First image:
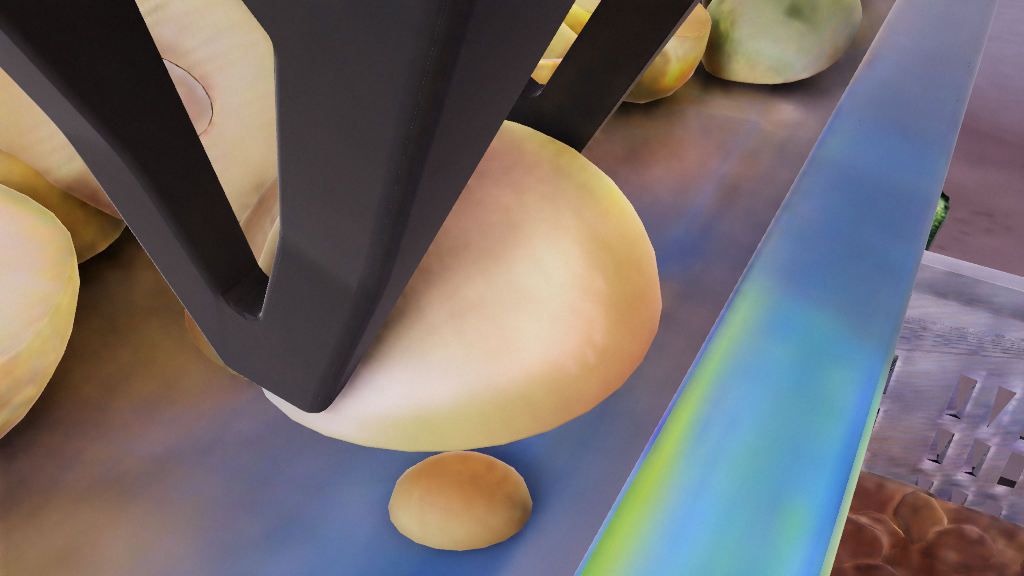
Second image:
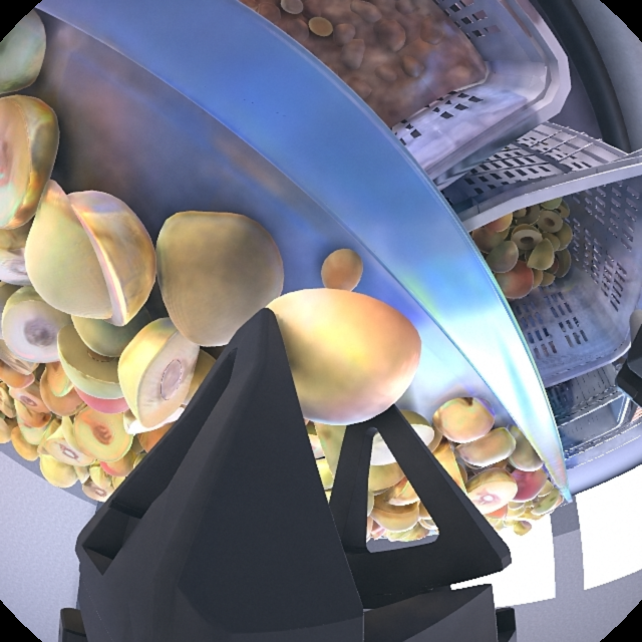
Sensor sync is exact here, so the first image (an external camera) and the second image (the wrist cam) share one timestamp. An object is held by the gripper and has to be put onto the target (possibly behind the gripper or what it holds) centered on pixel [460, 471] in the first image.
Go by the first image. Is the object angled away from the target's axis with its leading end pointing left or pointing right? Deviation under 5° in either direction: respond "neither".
Right
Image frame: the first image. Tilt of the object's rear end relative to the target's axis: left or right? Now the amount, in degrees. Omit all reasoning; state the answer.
Left, 6°
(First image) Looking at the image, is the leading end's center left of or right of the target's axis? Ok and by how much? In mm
Left, 0.1 mm
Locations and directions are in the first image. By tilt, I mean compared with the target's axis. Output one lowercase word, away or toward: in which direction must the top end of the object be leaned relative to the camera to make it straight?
toward
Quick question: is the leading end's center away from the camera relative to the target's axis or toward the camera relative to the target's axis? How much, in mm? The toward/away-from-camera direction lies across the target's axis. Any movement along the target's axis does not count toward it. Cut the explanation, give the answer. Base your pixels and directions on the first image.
Away, 0.2 mm
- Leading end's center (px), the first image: (456, 307)
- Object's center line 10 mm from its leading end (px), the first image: (446, 246)
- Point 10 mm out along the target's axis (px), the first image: (459, 428)
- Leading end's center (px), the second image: (337, 346)
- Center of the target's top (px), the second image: (341, 282)
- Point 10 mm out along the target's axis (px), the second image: (340, 298)
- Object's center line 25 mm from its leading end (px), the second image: (325, 416)
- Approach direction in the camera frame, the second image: [0.08, -0.72, 0.69]
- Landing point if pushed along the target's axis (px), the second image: (340, 282)
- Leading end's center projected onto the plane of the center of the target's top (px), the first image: (460, 470)
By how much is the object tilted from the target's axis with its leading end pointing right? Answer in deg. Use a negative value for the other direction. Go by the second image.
5
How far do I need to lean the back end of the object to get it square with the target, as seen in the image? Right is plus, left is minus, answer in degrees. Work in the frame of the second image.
5°
